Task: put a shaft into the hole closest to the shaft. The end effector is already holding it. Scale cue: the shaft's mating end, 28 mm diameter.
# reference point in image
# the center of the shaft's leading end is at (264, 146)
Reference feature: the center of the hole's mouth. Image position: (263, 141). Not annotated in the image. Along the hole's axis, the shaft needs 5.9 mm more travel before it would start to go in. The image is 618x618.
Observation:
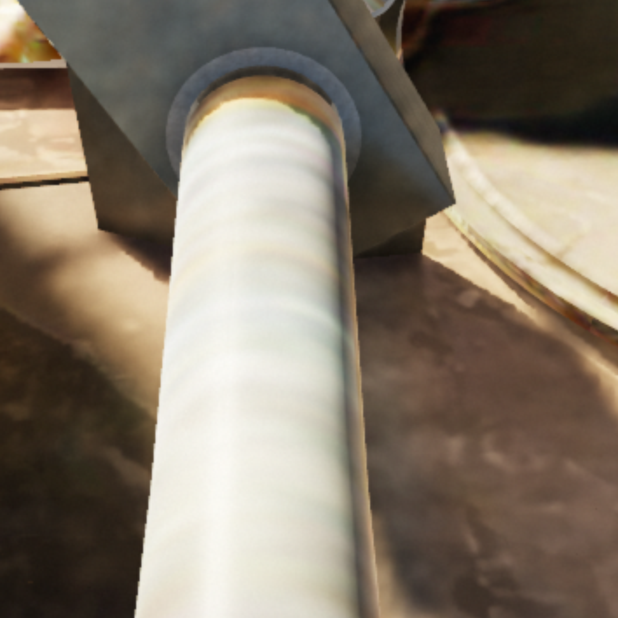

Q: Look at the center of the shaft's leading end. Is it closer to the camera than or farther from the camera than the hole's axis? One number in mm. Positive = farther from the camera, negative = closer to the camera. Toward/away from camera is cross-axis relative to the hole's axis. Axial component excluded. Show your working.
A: Leading end at (264, 146), hole at (263, 141)
Gap along the axis ≈ 5.9 mm
Pushed straight in, it lands at (264, 130)
Its miss has a component of 11.0 px closer to the camera
Scale that way ≈ 5.05 px/mm
Offset = 11.0 / 5.05 = 2.2 mm
Final answer: -2.2

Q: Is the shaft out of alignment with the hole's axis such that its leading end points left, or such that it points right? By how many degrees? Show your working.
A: Leading end at (264, 146)
50 mm back along its center line: (261, 339)
If it were straight, that would be at (260, 321)
The difference has a component of 1.8 px right
At about 7.06 px/mm, that's 1.8 / 7.06 = 0.3 mm
Its tail end leans asin(0.3 / 50) = 0° that way
Final answer: 0°

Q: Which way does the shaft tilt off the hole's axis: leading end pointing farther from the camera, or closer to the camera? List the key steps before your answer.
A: Leading end at (264, 146)
50 mm back along its center line: (261, 339)
If it were straight, that would be at (260, 321)
The difference has a component of 17.9 px farther from the camera
At about 5.55 px/mm, that's 17.9 / 5.55 = 3.2 mm
Its tail end leans asin(3.2 / 50) = 4° that way, so its leading end points closer to the camera
Final answer: closer
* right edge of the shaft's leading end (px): (344, 148)
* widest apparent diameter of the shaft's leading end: 160 px
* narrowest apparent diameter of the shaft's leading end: 138 px
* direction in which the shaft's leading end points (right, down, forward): [0.00, -0.71, 0.70]
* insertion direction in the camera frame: [0.01, -0.67, 0.74]
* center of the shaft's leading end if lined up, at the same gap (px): (263, 157)
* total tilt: 4°
